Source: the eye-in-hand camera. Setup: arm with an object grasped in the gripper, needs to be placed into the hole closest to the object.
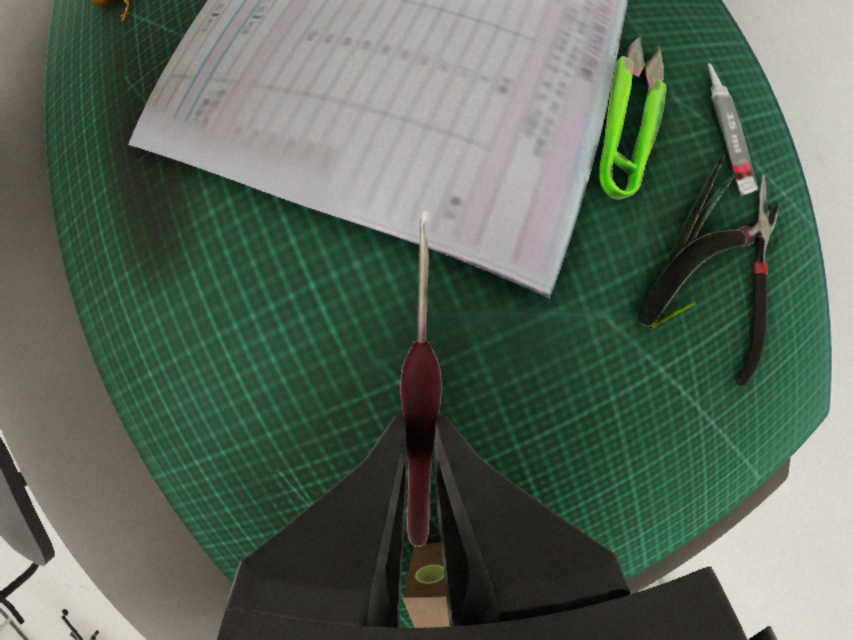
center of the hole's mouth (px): (430, 573)
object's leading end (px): (417, 543)
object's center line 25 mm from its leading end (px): (418, 511)
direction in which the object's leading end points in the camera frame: [-0.03, 0.91, 0.41]
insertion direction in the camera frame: [0.19, 0.97, 0.14]
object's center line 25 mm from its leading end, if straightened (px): (405, 499)
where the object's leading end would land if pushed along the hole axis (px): (425, 568)

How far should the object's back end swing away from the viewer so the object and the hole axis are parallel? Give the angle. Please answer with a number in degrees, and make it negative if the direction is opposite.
18

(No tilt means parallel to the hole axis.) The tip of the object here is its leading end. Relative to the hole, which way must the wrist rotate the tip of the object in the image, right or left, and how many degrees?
Right, 9 degrees

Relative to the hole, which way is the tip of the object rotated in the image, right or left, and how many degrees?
Left, 9 degrees

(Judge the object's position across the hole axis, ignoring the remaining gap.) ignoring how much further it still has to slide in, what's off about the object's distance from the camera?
it's too far
